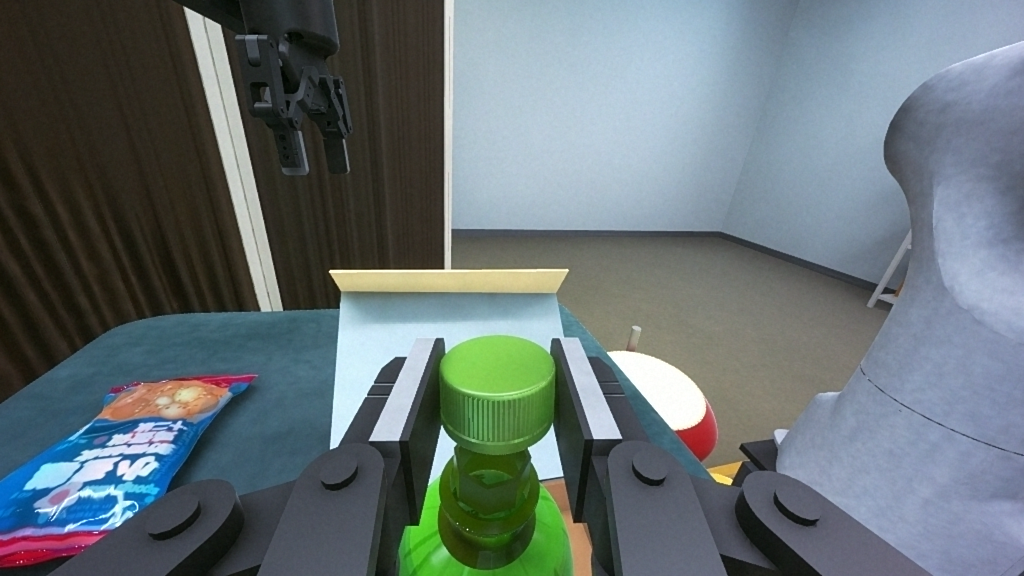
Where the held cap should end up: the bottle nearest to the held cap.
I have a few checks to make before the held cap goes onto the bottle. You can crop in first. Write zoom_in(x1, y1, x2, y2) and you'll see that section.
zoom_in(330, 266, 640, 576)
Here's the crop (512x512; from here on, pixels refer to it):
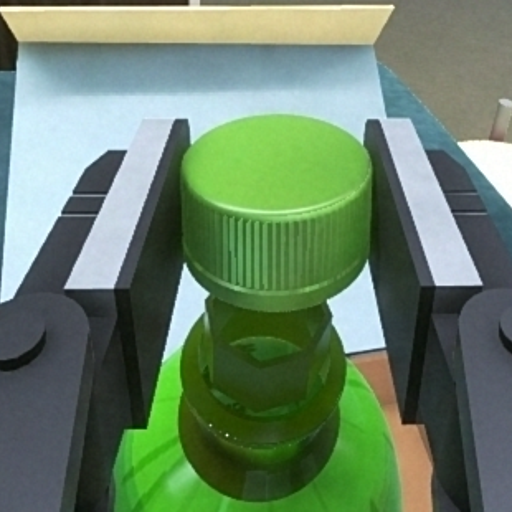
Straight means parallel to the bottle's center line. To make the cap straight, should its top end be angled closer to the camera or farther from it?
It should be angled closer to the camera.
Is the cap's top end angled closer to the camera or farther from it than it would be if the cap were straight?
It's angled farther from the camera.
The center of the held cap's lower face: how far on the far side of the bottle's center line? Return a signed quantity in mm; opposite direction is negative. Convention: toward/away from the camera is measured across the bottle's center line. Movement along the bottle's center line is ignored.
-6.8
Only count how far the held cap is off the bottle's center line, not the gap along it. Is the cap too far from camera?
No
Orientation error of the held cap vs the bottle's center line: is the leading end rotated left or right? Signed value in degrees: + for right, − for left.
4
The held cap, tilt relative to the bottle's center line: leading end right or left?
Right
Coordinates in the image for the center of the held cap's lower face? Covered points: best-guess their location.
[277, 238]
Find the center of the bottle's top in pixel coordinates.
[268, 307]
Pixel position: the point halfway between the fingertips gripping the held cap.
[277, 188]
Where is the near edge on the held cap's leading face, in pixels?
[270, 312]
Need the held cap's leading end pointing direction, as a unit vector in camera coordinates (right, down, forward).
[-0.01, 0.94, 0.34]
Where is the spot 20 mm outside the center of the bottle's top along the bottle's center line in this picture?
[275, 228]
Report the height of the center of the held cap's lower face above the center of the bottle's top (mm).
24.2
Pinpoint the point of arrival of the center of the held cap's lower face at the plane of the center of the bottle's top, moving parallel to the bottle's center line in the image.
[268, 340]
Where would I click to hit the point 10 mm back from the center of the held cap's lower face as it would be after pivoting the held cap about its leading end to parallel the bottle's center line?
[281, 190]
